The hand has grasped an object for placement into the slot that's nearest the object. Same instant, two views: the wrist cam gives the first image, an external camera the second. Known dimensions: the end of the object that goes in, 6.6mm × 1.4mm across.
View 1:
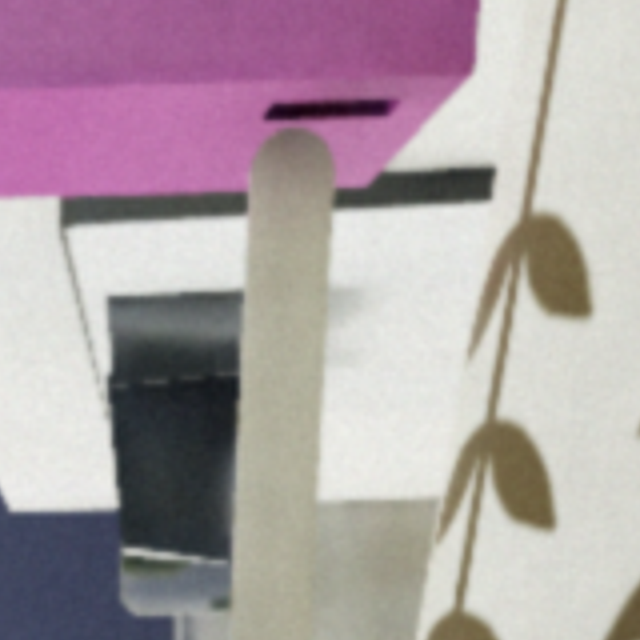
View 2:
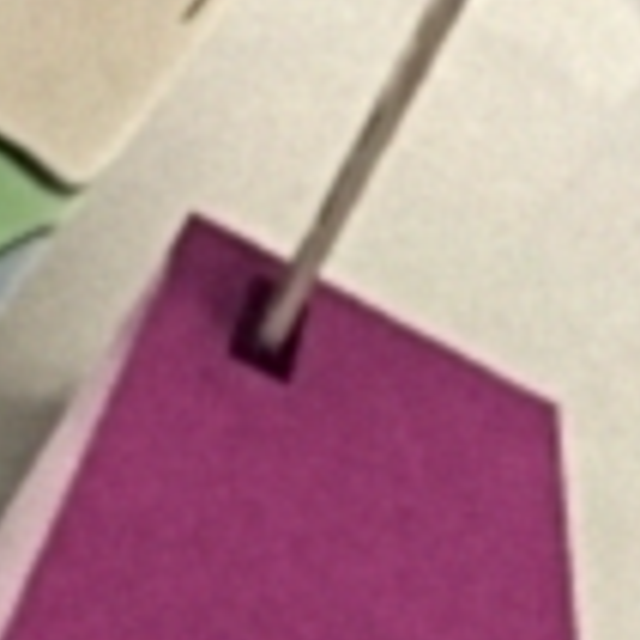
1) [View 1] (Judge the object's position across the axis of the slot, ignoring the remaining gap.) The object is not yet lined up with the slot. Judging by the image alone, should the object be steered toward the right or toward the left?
Toward the right
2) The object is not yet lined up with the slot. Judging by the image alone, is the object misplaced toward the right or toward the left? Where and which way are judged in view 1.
Toward the left
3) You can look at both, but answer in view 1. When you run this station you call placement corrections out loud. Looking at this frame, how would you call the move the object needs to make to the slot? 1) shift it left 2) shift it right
2
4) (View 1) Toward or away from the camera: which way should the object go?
Away from the camera
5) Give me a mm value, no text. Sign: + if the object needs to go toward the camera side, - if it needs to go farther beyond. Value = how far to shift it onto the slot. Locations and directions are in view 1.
-0.9
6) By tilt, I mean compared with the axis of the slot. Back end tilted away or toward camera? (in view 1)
toward
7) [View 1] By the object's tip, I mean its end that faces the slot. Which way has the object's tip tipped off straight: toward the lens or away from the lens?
Away from the lens, by 6°.
